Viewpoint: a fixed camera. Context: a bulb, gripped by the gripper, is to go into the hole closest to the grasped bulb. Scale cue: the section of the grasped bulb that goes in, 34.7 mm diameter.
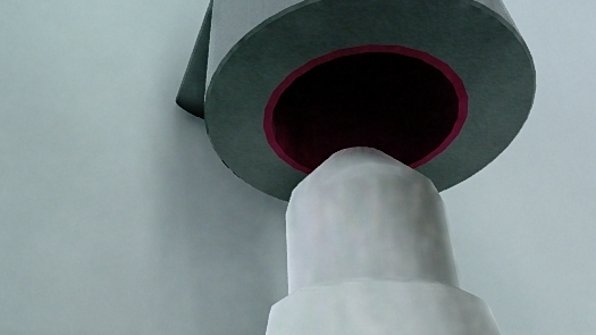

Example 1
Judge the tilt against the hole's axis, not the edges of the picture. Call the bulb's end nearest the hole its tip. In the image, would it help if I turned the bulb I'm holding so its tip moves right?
No

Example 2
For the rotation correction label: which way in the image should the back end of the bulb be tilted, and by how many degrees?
Right, 2.8°

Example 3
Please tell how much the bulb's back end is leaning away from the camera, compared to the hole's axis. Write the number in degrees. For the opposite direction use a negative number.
11.1

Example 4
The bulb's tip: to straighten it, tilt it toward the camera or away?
Away, by 11.1°.

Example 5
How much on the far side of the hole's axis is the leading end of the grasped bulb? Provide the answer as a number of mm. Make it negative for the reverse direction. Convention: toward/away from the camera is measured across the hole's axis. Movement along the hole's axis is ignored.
-2.9

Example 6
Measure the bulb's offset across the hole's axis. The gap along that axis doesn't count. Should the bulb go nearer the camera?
No
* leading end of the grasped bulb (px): (357, 160)
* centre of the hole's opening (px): (362, 121)
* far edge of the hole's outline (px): (372, 175)
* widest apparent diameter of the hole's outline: 189 px
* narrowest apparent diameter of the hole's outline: 123 px
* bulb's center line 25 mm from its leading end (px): (374, 306)
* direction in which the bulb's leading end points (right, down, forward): [0.04, -0.82, 0.57]
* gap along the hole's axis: 11.4 mm
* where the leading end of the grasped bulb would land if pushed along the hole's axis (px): (349, 113)
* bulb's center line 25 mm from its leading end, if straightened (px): (380, 294)
